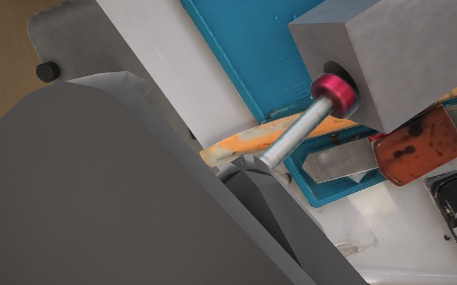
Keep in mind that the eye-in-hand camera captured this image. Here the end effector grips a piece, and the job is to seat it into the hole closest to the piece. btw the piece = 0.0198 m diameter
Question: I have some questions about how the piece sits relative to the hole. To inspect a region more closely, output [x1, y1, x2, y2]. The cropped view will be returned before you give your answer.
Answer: [210, 0, 410, 200]
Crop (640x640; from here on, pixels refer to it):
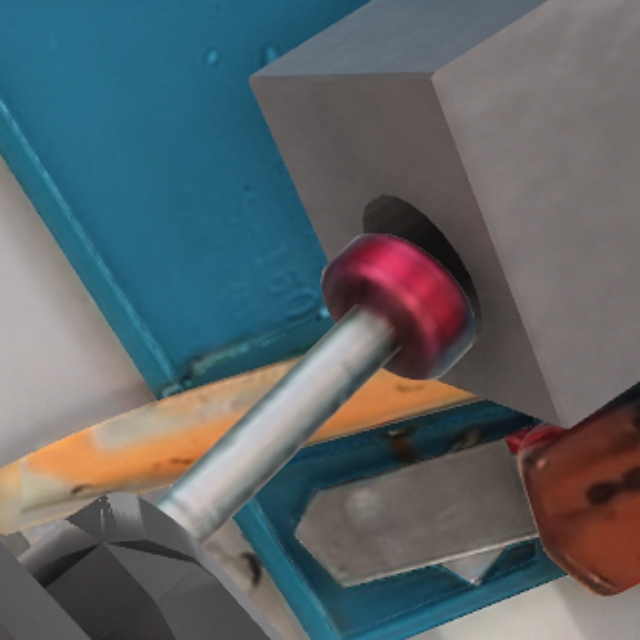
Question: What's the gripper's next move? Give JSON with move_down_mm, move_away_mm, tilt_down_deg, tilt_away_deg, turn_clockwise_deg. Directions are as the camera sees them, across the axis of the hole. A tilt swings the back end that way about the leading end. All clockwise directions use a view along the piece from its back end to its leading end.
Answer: {"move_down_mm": -1.5, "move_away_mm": 3.8, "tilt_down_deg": -11, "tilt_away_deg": 5, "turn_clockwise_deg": 0}
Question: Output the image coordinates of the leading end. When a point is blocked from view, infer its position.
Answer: [414, 289]
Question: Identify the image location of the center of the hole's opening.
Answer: [419, 272]
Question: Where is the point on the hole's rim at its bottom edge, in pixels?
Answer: [470, 347]
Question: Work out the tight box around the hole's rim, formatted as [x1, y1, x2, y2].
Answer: [362, 194, 482, 348]
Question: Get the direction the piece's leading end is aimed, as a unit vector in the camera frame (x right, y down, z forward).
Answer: [0.71, -0.68, 0.19]
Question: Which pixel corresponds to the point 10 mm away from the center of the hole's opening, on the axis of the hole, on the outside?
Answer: [357, 313]
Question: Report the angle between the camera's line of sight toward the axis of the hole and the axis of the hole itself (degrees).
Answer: 66°
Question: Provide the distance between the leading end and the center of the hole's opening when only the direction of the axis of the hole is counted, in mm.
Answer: 3.6 mm
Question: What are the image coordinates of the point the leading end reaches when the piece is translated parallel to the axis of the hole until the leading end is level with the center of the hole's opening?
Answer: [437, 275]
